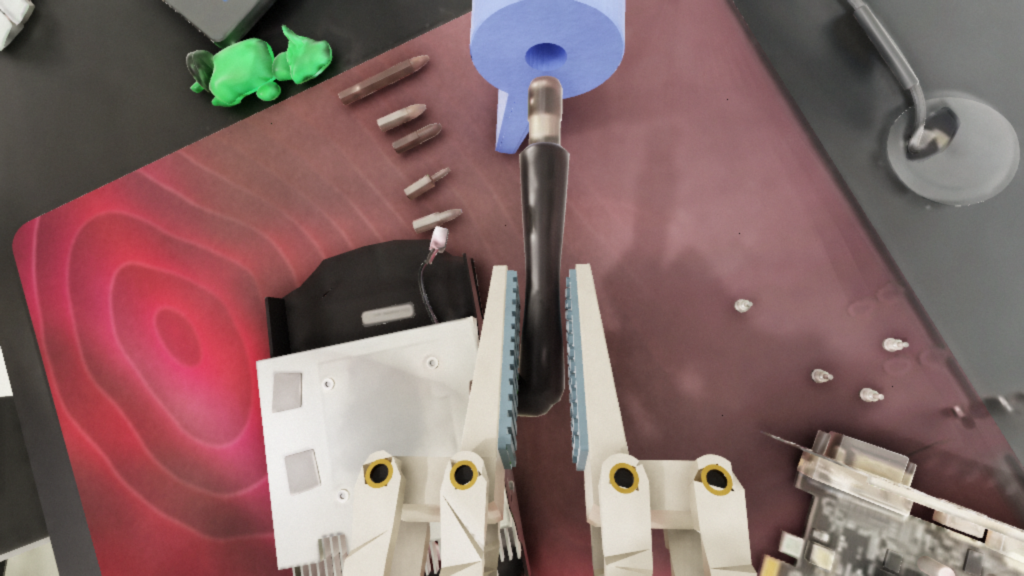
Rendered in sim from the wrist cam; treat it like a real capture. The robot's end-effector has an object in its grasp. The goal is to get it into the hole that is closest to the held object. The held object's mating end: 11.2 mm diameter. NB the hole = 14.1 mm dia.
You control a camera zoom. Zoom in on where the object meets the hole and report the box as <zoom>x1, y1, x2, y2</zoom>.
<zoom>420, 0, 690, 270</zoom>
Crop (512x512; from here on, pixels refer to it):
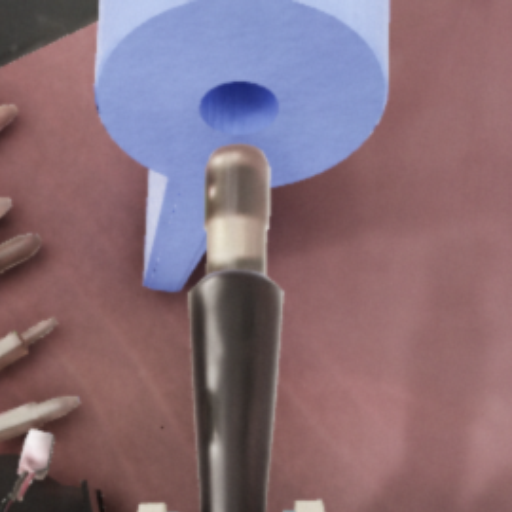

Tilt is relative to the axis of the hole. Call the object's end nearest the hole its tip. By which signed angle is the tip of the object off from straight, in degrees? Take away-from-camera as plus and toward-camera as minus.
-8.3°

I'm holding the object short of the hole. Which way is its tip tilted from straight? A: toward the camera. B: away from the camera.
A

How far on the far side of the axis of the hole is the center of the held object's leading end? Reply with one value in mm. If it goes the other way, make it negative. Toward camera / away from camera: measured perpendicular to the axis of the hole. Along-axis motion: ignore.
-4

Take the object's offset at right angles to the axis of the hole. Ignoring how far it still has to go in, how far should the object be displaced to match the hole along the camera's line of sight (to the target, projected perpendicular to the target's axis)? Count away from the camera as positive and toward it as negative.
+4 mm

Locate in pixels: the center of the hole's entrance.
(239,109)

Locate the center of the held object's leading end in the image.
(237,156)

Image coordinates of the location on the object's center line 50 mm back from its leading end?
(231,448)

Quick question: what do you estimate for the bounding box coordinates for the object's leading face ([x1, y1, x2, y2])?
[207, 141, 268, 170]

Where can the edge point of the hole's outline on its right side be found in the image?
(279,109)

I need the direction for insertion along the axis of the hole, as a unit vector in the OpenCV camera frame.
[0.04, -0.99, 0.14]

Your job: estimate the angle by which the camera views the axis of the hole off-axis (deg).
53.9°

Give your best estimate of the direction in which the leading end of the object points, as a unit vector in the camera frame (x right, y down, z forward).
[0.02, -1.00, -0.01]

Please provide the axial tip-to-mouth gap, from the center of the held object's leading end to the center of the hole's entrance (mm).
12 mm

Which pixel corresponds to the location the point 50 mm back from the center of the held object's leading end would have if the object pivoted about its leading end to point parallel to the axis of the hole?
(227,440)

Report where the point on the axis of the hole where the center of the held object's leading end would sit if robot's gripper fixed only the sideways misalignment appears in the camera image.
(236,170)

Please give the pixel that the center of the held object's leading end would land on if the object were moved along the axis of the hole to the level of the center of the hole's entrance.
(239,94)
